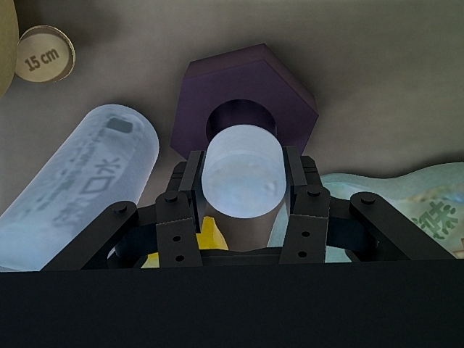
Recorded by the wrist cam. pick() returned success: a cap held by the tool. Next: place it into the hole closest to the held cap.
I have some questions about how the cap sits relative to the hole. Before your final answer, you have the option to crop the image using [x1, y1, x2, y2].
[190, 80, 330, 220]
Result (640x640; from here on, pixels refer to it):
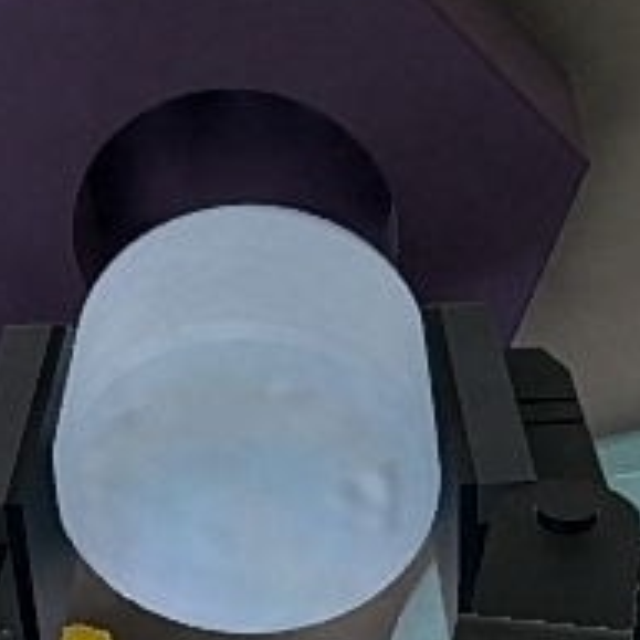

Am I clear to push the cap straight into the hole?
No. Shift the cap 3.2 mm left. Then slide it straight in.
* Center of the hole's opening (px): (234, 240)
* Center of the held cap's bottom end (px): (251, 355)
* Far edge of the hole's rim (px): (221, 375)
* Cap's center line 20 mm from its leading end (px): (245, 465)
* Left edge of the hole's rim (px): (71, 224)
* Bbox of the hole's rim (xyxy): [72, 88, 396, 375]
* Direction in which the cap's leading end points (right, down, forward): [0.06, -0.58, 0.81]
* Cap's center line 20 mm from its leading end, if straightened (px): (241, 466)
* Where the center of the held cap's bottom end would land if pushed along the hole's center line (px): (261, 242)
